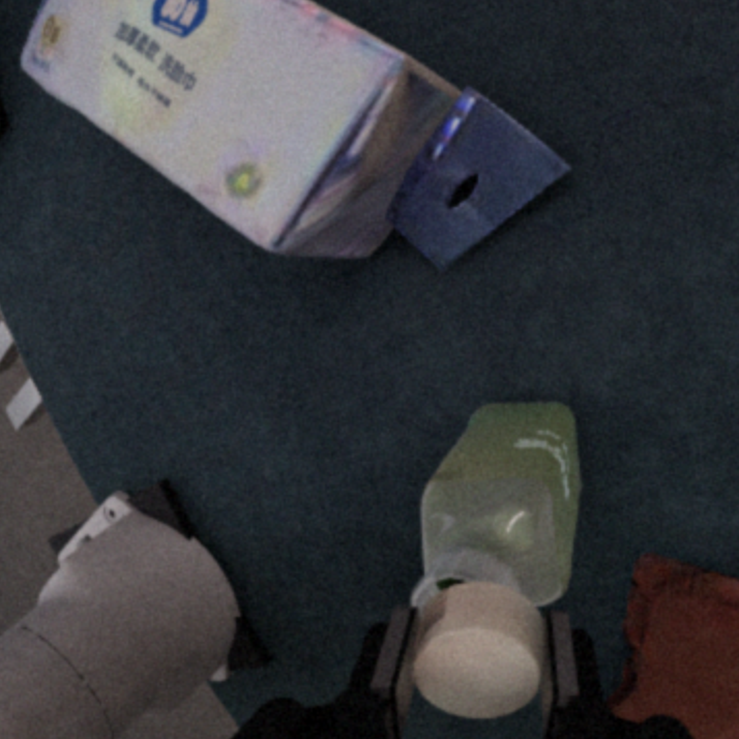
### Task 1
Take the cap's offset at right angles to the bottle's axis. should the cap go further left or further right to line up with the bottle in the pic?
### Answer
further left
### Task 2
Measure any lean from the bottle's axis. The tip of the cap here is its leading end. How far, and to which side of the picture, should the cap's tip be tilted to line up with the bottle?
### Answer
11.5° to the right
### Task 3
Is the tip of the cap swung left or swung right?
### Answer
It's swung left.
